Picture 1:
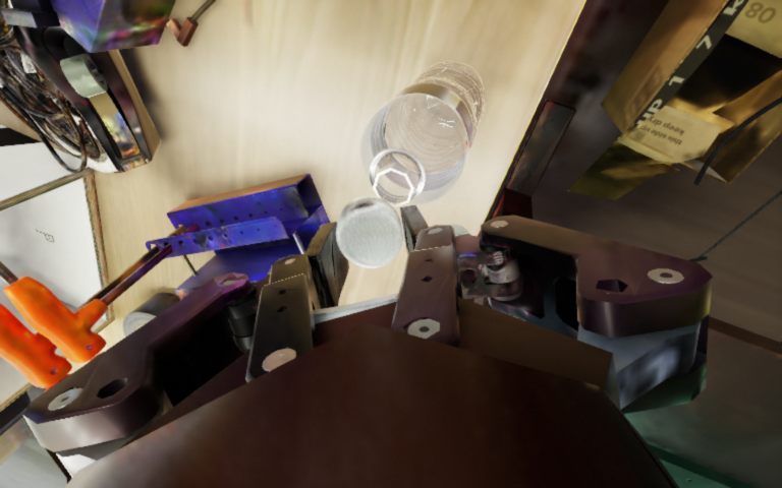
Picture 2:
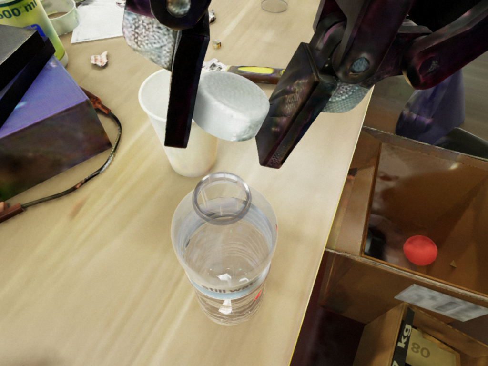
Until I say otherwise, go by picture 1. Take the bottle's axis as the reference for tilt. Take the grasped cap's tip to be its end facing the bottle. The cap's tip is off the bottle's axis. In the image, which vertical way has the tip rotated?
Down

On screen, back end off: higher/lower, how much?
Higher, 12.2°

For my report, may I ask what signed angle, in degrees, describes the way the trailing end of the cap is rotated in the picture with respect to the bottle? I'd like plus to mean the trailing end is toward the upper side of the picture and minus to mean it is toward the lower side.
+12.2°

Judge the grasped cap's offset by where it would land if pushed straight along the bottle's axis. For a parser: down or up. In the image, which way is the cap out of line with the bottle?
up

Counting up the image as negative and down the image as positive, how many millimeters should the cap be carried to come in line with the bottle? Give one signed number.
+1.6 mm

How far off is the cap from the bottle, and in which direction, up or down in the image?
1.6 mm up

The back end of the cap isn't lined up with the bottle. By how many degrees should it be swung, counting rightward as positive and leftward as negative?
-15.8°

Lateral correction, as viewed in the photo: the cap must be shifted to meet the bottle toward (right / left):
Left

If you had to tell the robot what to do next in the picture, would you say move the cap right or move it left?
I'd say move it left.

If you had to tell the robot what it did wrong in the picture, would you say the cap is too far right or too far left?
I'd say it's too far right.
